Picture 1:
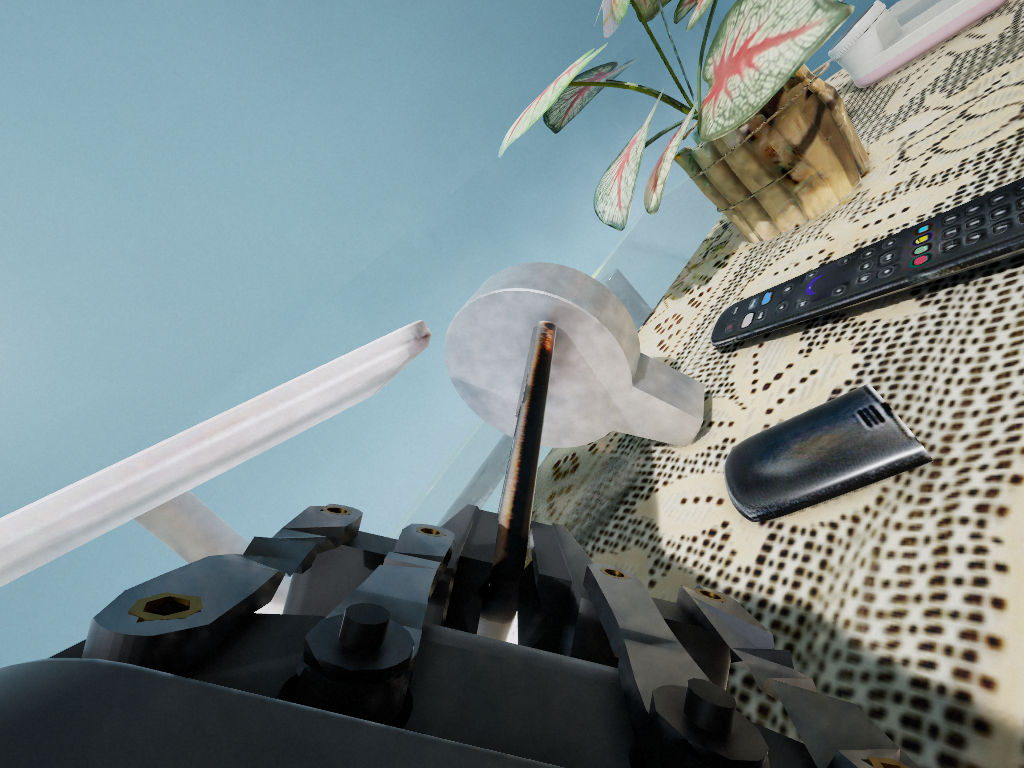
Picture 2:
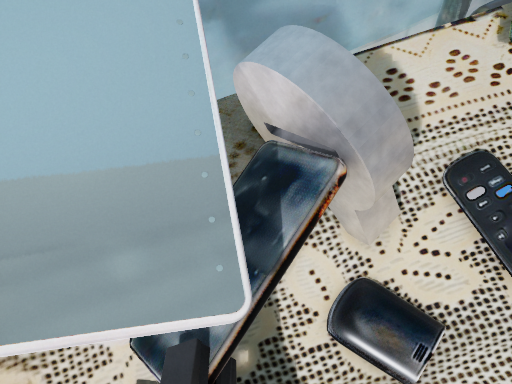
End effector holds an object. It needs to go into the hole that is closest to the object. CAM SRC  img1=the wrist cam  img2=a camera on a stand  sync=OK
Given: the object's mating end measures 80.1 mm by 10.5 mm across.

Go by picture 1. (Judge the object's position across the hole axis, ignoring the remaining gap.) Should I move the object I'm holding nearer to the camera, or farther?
I should move it farther.

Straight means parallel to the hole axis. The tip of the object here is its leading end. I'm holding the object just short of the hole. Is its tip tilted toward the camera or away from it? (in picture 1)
Away from the camera.

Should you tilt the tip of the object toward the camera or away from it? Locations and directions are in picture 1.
toward

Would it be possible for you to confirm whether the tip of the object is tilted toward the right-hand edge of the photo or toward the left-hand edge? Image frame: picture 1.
It is tilted toward the left-hand edge.
